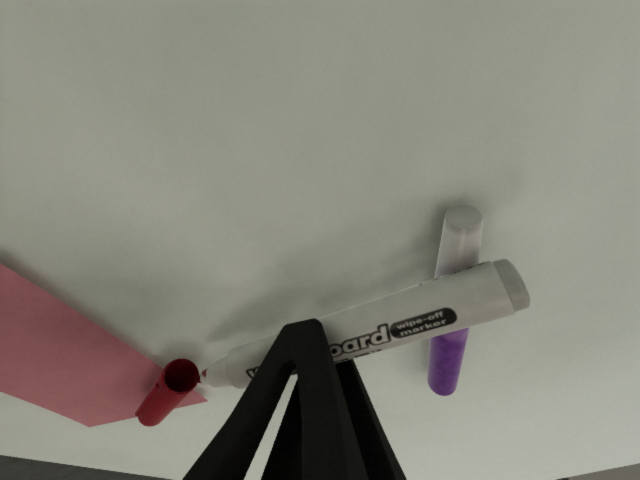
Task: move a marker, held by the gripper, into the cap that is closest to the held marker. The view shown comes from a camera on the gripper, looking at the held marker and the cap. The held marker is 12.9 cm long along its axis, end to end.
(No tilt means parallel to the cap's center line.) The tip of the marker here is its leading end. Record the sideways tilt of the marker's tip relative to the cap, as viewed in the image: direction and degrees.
Left, 24°
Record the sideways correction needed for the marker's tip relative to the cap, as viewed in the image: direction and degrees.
Right, 24°
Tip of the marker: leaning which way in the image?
Left
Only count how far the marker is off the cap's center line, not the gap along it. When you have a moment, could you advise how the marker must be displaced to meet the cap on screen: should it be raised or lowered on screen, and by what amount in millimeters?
Raised, 2.4 mm
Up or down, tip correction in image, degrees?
Down 2°
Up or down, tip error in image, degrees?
Up 2°
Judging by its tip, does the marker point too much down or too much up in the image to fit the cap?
up
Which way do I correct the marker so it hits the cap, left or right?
left
